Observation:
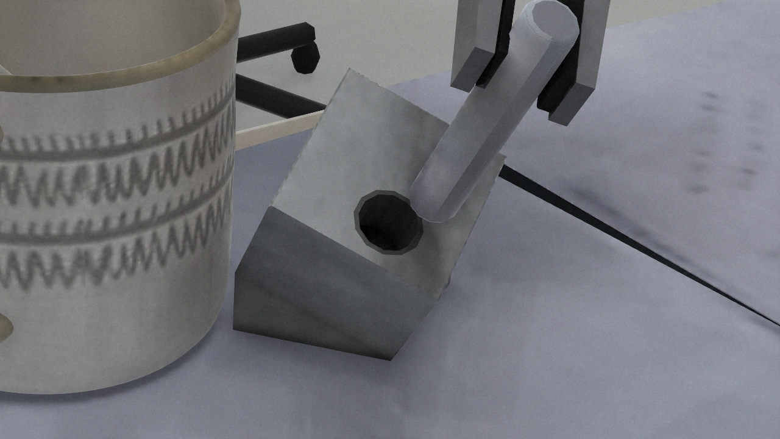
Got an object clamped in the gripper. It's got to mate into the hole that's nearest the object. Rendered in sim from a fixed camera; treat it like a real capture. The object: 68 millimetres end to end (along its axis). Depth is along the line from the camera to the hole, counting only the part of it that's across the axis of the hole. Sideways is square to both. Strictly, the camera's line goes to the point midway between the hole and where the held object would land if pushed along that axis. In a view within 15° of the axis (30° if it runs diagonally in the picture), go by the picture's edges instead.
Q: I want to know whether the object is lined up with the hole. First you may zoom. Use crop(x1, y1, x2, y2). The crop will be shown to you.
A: crop(310, 80, 520, 290)
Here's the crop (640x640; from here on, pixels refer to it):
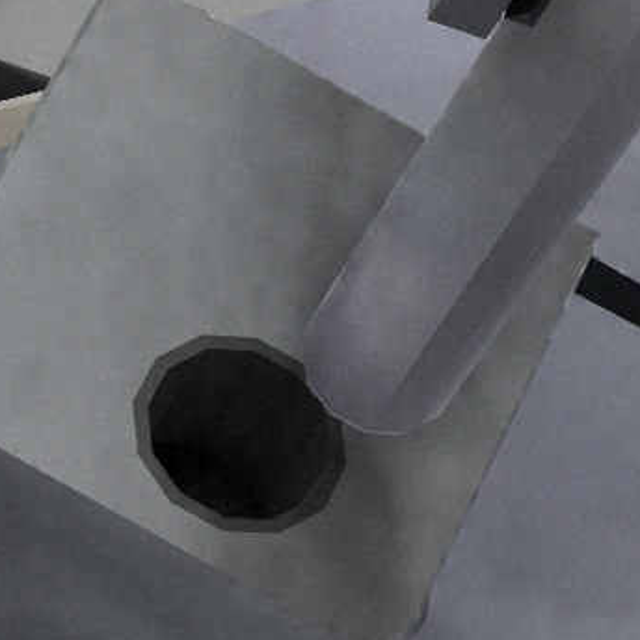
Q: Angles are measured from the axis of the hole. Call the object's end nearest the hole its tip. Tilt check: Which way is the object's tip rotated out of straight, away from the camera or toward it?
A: The tip is rotated 5° toward the camera.
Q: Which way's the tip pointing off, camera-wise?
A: Toward the camera.
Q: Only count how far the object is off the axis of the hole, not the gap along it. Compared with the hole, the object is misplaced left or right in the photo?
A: Right
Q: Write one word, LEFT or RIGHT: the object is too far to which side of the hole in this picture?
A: RIGHT
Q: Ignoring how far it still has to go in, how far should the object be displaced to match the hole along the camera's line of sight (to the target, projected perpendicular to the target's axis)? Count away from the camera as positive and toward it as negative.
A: -3.9 mm
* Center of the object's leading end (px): (370, 374)
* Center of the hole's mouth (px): (240, 433)
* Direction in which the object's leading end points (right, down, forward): [-0.32, 0.51, 0.80]
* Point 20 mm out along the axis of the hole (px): (322, 310)
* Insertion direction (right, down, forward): [-0.30, 0.44, 0.85]
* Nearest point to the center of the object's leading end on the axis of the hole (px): (283, 368)
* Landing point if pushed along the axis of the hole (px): (324, 438)
